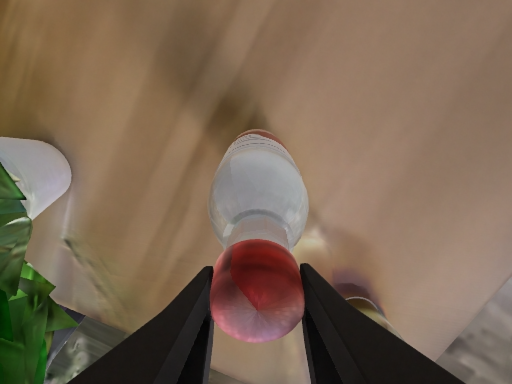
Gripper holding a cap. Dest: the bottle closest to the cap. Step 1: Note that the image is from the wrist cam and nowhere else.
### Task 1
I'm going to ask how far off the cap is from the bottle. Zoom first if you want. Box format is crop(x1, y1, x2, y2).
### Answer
crop(200, 200, 340, 340)
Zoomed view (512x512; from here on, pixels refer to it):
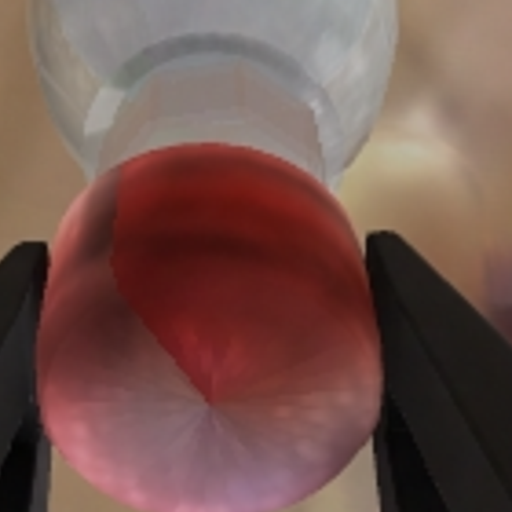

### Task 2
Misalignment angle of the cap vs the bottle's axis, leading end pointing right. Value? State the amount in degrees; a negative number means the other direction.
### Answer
-1

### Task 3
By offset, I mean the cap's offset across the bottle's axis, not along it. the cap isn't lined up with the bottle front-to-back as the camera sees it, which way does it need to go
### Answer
forward, toward the camera

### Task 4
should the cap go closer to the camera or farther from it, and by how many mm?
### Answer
closer to the camera, 2 mm

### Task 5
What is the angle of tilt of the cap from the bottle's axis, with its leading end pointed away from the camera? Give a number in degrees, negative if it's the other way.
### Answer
-8

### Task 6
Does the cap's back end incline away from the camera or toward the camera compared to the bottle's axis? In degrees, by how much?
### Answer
Away, 8°

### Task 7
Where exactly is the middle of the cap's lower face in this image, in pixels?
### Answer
[207, 276]

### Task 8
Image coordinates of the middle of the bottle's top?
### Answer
[213, 218]

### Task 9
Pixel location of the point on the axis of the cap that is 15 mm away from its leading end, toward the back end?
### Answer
[211, 386]

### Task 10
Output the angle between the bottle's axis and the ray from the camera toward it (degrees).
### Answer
29°

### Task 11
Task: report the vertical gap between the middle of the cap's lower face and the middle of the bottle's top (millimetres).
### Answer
9 mm

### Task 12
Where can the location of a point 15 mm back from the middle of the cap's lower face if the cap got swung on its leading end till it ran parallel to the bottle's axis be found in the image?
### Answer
[208, 368]

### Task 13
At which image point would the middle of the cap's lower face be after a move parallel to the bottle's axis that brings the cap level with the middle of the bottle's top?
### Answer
[207, 231]
